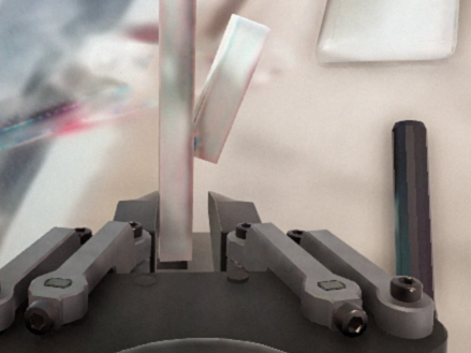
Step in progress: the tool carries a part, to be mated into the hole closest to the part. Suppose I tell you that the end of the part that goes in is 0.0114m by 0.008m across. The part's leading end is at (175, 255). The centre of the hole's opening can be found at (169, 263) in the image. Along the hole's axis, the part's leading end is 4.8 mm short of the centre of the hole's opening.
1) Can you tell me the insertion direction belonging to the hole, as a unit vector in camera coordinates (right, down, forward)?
[-0.01, 0.99, 0.12]

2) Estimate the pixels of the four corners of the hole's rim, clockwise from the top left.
(150, 258), (187, 258), (188, 269), (150, 269)

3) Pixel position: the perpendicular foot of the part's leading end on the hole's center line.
(169, 250)

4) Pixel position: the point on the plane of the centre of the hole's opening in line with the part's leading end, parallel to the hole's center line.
(174, 268)

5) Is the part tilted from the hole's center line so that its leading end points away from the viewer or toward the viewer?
away

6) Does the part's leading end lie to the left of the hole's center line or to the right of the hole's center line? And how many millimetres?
right, 2 mm

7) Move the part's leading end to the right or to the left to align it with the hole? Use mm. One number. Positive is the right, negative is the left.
-2

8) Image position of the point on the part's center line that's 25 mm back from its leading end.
(174, 188)

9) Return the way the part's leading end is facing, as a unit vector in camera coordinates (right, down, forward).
[0.01, 0.97, 0.25]

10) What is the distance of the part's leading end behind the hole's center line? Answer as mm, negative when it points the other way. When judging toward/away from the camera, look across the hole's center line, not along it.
-4

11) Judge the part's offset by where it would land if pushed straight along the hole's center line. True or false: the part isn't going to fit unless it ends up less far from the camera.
False

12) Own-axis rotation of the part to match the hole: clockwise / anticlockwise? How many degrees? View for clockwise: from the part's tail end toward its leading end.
clockwise, 4°

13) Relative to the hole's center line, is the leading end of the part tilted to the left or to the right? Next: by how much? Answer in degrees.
right, 1°

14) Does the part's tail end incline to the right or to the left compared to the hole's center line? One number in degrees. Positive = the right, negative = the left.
-1
